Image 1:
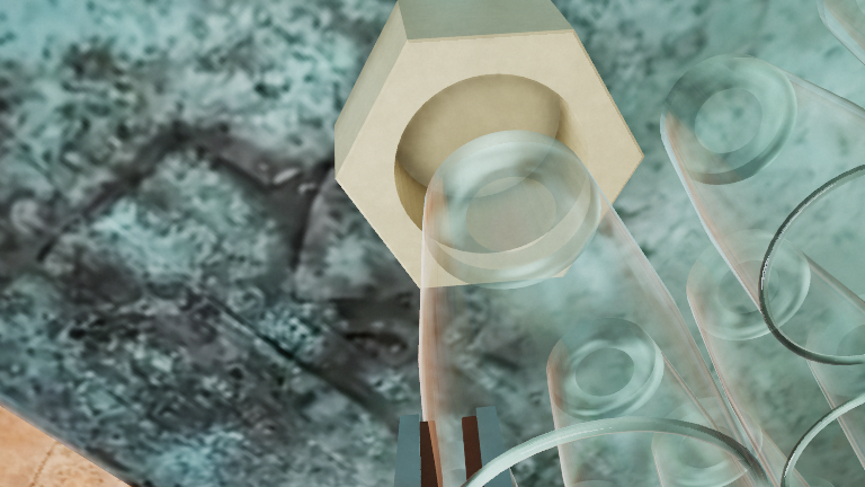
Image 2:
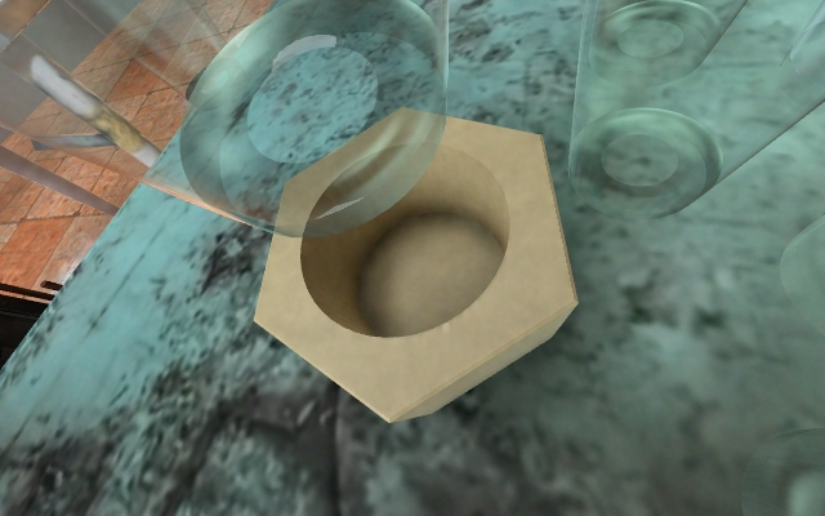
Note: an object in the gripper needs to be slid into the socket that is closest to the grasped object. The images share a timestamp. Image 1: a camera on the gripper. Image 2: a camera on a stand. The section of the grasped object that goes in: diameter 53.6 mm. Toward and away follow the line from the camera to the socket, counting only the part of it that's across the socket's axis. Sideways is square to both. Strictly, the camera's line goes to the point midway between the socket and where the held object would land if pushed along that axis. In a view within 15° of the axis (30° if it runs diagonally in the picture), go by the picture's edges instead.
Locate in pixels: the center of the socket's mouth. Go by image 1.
(491,168)
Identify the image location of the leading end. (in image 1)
(507,203)
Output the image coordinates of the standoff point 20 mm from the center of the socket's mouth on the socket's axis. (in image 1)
(502,197)
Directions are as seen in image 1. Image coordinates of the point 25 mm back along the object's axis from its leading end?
(524,260)
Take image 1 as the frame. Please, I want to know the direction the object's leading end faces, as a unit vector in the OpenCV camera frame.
[-0.10, -0.59, 0.80]
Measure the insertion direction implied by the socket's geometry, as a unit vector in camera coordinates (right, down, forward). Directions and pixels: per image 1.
[-0.10, -0.49, 0.87]
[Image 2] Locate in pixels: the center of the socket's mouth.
(396,227)
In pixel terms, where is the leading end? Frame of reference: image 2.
(325,125)
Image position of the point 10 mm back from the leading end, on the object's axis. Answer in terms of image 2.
(295,79)
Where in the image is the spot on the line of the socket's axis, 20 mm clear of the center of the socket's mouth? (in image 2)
(367,182)
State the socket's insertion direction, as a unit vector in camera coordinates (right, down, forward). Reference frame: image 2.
[0.27, 0.40, 0.88]
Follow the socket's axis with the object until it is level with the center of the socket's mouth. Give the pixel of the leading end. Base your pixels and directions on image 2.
(386,217)
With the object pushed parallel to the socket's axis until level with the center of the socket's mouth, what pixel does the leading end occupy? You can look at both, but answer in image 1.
(489,153)
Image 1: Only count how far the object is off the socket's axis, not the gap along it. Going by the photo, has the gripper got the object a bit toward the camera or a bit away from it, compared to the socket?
A bit toward the camera, 5 mm.
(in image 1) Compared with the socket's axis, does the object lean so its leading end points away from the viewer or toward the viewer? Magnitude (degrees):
7° toward
